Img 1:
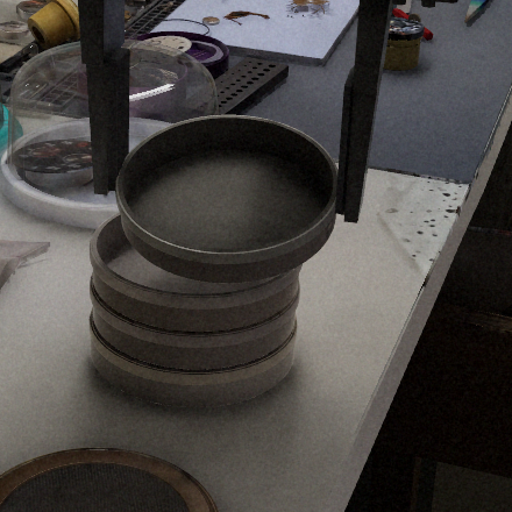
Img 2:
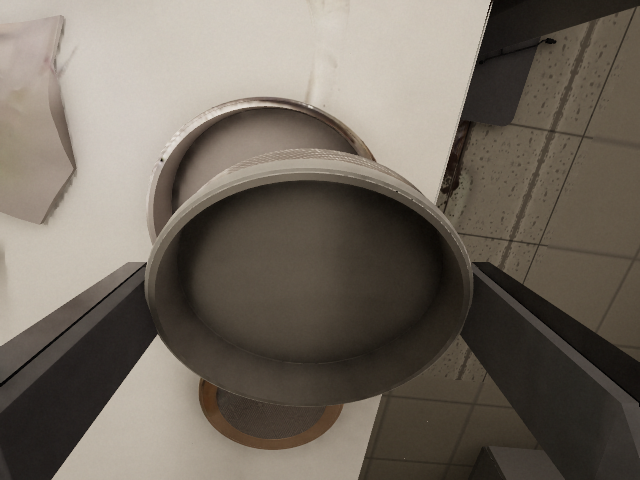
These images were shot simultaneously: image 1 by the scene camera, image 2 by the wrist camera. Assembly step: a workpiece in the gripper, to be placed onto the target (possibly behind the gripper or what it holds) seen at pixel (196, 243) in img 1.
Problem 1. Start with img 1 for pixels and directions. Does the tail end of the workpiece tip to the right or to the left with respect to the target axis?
left
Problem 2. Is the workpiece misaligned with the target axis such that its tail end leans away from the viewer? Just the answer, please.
no
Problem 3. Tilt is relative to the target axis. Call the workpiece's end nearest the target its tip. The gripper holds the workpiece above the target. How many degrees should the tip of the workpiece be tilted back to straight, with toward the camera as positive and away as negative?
+13°
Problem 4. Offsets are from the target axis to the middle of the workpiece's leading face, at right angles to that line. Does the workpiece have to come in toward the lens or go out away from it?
out
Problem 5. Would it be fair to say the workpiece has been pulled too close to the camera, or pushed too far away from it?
pulled
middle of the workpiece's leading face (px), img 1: (228, 212)
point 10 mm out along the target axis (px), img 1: (197, 215)
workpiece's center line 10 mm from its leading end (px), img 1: (228, 187)
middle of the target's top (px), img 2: (270, 227)
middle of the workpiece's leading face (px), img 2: (311, 279)
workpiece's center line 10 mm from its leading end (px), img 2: (311, 308)
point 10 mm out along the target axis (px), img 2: (266, 240)
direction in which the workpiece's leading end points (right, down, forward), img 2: [-0.03, -0.56, 0.83]
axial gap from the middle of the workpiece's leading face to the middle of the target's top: 16.5 mm
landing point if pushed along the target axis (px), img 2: (310, 252)
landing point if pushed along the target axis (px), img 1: (226, 259)
